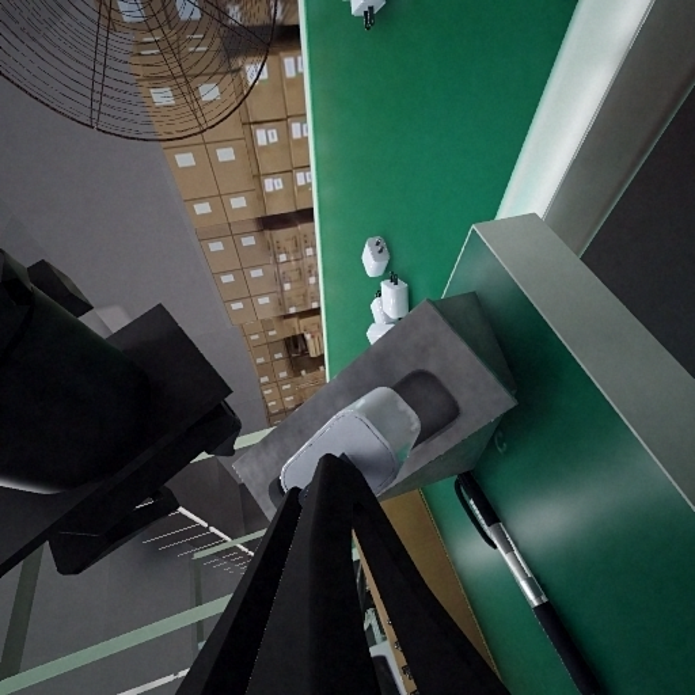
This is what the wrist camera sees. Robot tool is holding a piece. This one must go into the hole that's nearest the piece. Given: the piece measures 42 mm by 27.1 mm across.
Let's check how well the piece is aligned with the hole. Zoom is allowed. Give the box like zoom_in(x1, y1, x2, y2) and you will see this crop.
zoom_in(280, 320, 510, 550)
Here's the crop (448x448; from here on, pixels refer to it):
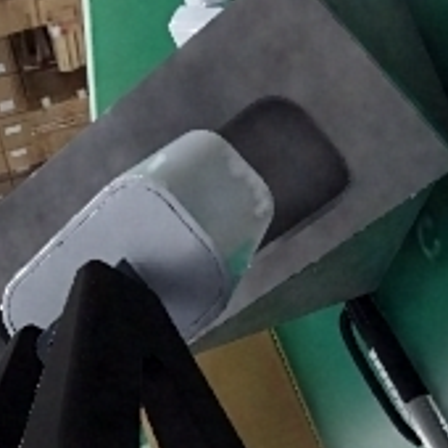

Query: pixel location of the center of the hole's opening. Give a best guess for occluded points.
(249, 186)

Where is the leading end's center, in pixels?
(181, 219)

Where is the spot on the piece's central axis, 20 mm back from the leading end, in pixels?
(152, 250)

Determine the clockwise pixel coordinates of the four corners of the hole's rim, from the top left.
(144, 187), (280, 80), (367, 185), (219, 287)

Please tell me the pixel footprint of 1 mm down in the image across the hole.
3.8

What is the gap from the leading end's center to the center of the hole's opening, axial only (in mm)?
25.7

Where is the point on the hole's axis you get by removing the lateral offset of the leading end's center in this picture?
(229, 217)

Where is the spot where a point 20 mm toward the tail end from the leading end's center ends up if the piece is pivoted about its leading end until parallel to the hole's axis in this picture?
(153, 250)

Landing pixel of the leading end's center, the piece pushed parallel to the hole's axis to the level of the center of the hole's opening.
(207, 189)

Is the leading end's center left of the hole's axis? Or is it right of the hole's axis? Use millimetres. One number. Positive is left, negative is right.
11.0

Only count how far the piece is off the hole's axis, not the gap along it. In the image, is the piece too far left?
Yes

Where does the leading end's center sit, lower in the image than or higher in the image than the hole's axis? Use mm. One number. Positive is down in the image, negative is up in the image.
1.8

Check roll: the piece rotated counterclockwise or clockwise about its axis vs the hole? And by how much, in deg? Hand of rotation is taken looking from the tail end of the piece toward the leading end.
5° counterclockwise

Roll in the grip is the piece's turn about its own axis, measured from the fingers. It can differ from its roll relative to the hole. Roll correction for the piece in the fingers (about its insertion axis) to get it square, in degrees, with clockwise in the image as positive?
6°

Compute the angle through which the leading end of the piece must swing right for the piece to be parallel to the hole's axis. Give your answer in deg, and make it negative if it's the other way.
-1

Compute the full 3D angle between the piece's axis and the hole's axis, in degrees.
1
